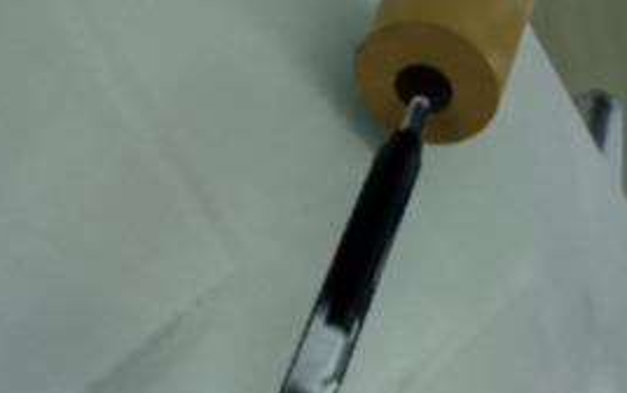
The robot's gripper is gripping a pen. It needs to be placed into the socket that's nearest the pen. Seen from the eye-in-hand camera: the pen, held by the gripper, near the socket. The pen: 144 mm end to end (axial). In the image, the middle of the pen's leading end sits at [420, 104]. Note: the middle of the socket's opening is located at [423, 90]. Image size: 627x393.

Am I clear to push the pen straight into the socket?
Yes. It's lined up and straight, so slide it straight in.
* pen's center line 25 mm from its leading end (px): [386, 191]
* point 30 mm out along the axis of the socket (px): [381, 192]
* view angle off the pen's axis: 46 deg
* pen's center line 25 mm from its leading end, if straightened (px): [385, 191]
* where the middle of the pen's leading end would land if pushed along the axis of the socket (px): [427, 85]
